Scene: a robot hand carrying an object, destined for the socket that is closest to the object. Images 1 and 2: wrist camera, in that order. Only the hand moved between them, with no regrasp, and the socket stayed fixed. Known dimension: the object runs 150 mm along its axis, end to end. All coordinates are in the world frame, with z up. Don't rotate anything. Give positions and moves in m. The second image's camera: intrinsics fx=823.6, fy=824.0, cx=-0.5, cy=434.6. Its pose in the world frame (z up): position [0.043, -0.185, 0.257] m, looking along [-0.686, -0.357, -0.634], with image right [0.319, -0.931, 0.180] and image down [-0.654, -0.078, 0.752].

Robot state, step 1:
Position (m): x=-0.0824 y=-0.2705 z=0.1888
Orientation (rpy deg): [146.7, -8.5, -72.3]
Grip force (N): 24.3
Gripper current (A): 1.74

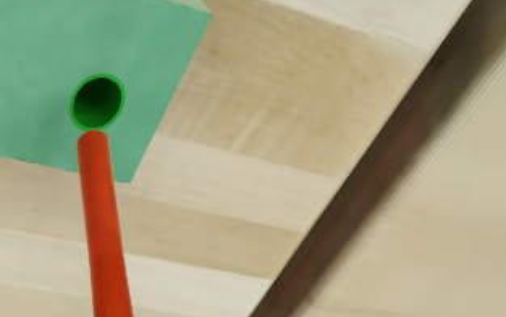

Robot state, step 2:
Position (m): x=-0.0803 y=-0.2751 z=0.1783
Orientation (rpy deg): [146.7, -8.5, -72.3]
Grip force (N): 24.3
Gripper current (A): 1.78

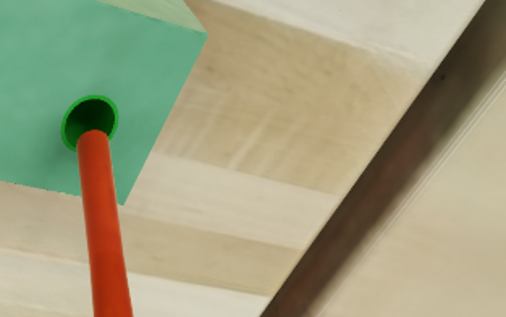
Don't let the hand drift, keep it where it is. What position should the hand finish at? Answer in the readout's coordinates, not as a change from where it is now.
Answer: x=-0.0803 y=-0.2751 z=0.1783
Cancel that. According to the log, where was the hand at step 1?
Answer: x=-0.0824 y=-0.2705 z=0.1888
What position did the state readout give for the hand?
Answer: x=-0.0803 y=-0.2751 z=0.1783
